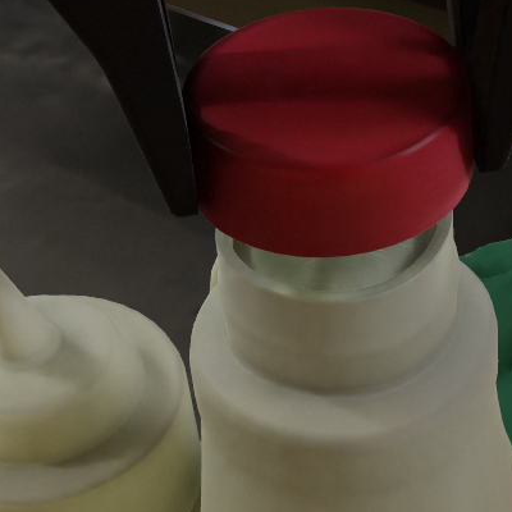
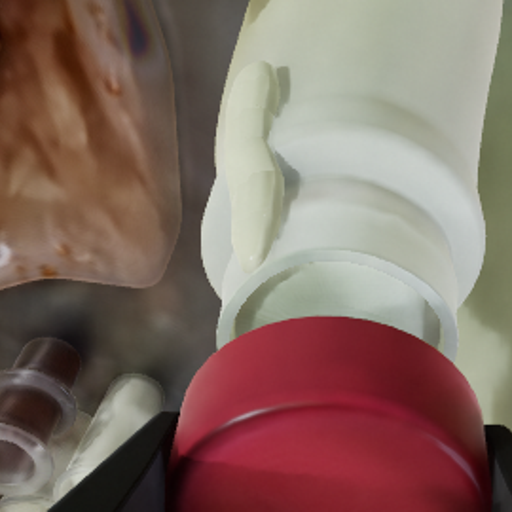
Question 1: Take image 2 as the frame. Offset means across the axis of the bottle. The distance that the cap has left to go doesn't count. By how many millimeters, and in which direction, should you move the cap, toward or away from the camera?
3.5 mm toward the camera
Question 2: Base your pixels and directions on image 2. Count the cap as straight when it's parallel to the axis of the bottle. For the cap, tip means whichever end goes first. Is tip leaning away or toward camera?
away
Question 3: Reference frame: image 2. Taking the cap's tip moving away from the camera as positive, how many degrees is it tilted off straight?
2°
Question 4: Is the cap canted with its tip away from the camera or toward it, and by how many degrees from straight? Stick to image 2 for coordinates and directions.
Tip away from the camera, 2°
